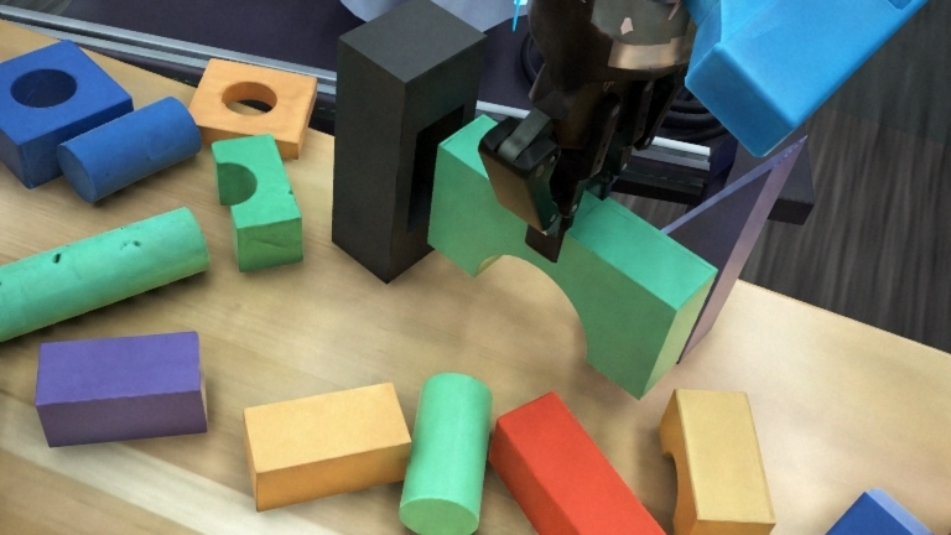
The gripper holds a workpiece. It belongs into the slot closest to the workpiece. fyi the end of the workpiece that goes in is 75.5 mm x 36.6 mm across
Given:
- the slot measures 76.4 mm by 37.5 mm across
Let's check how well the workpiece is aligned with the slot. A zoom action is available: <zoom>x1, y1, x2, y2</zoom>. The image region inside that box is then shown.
<zoom>350, 0, 840, 490</zoom>
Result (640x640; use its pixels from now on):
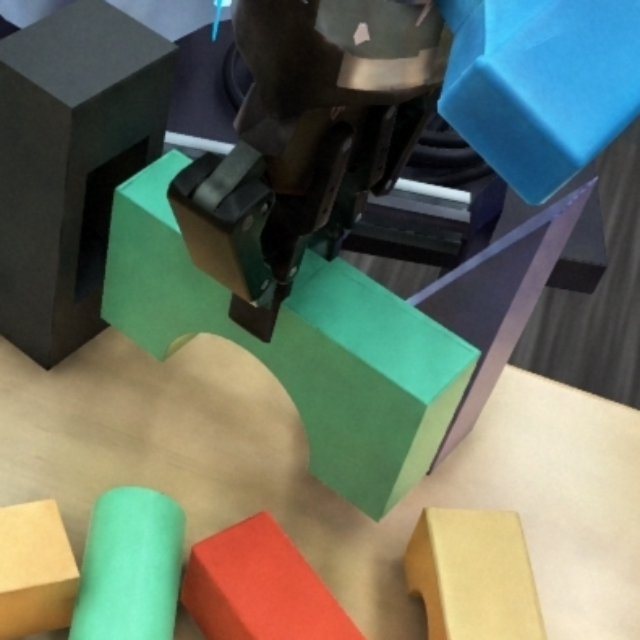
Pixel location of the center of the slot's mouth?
(110, 223)
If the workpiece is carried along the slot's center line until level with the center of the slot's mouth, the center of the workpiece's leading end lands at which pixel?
(114, 220)
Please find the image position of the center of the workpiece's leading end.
(135, 234)
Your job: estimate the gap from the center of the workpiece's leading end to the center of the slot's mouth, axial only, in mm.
12.1 mm
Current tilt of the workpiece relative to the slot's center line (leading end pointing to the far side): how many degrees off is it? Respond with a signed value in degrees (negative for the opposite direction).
0
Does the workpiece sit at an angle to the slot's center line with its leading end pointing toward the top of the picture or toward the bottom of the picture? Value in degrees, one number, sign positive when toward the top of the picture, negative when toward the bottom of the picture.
0
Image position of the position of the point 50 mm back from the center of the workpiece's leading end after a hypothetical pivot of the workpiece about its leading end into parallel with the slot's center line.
(225, 298)
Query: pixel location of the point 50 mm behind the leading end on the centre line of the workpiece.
(225, 298)
